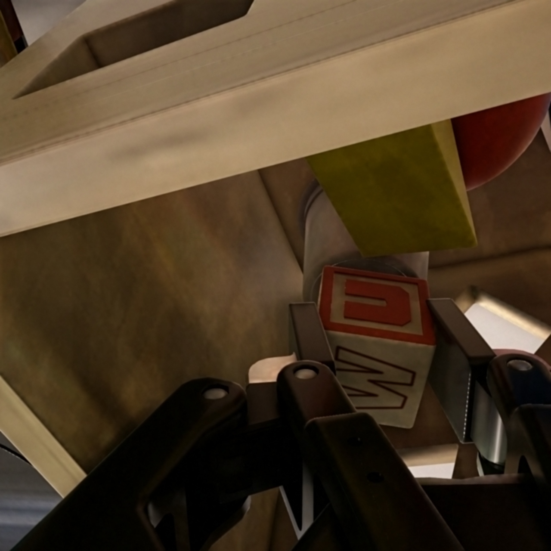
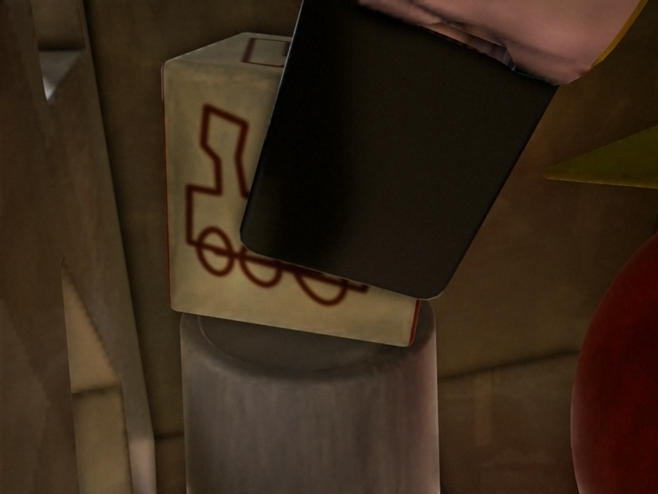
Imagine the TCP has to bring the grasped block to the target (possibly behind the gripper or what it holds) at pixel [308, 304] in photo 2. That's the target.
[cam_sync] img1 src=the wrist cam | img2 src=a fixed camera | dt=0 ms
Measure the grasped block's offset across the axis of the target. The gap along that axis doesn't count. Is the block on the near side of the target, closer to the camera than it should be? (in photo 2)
Yes

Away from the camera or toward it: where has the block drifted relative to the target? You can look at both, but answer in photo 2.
Toward it

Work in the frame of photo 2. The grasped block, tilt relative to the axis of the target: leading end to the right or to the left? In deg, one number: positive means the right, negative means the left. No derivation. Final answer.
-6

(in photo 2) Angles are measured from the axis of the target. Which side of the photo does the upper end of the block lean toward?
The right.

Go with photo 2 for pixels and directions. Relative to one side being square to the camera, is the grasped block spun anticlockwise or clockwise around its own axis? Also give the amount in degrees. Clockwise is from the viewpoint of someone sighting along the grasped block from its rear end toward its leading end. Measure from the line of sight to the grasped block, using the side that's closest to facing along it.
clockwise, 8°

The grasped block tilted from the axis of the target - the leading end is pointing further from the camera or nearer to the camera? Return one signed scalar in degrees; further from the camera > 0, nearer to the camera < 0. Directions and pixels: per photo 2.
2

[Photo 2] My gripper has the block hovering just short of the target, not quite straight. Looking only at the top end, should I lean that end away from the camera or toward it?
Away from the camera.

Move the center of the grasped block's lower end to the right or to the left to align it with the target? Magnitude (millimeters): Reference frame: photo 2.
left, 0.2 mm
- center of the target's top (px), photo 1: (362, 301)
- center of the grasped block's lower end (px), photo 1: (367, 313)
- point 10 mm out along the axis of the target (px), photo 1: (361, 323)
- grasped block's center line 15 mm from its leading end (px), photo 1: (367, 344)
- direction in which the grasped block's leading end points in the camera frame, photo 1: [0.12, -0.54, 0.83]
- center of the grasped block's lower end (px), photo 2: (309, 274)
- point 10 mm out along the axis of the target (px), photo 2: (306, 242)
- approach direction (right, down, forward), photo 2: [0.01, 0.91, 0.41]
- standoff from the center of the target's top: 5.7 mm
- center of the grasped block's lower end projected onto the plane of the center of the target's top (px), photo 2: (310, 309)
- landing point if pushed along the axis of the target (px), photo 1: (367, 300)

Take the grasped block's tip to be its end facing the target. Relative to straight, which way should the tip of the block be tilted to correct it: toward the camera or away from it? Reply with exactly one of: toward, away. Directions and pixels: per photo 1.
toward

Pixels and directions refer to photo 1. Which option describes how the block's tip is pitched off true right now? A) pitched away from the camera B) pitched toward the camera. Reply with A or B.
A

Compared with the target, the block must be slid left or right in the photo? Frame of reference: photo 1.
Left

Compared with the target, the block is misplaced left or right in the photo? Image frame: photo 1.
Right
